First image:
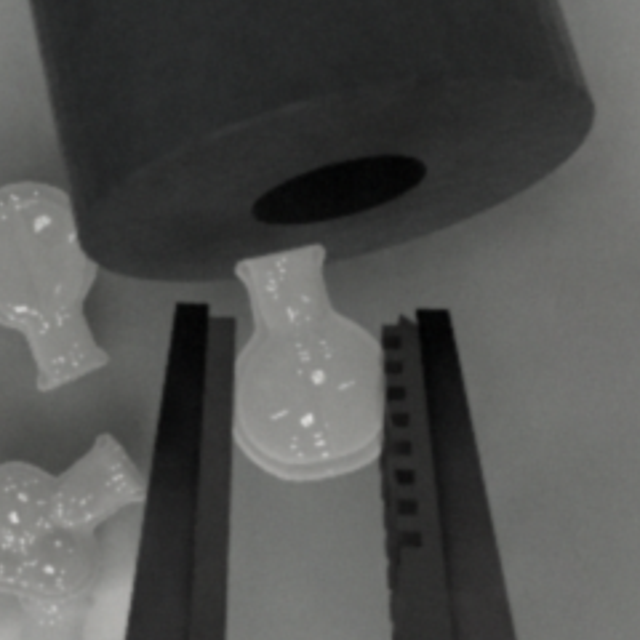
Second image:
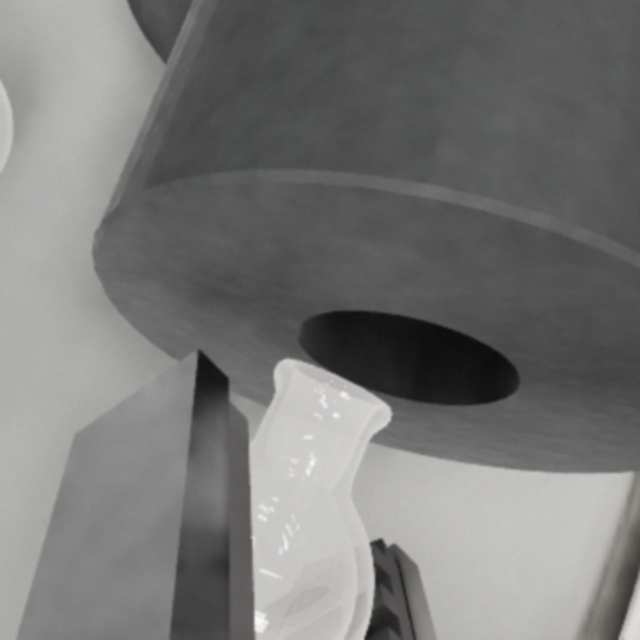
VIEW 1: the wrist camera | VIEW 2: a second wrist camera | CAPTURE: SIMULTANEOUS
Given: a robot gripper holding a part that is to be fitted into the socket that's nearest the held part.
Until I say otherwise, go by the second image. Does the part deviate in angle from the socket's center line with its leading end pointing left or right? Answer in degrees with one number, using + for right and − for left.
10

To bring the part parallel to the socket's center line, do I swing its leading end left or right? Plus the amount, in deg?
left, 10°

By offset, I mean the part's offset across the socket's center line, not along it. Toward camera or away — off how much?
7 mm toward the camera.

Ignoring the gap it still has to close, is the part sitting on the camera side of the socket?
Yes

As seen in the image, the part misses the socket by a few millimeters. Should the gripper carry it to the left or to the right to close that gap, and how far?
To the right, 5 mm

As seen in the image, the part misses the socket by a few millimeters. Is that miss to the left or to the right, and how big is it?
To the left, 5 mm

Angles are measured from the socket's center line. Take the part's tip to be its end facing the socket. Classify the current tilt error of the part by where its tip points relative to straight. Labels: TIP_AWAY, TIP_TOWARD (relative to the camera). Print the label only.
TIP_TOWARD

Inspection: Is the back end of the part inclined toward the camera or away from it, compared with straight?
The back end is inclined 11° away from the camera.
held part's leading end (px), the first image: x=277, y=252
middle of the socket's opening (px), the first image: x=339, y=191
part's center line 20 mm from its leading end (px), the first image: x=320, y=435
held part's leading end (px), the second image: x=337, y=382
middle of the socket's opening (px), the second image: x=405, y=362
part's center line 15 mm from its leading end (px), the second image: x=257, y=564
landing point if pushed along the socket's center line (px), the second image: x=353, y=319
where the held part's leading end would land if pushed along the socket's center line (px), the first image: x=265, y=204
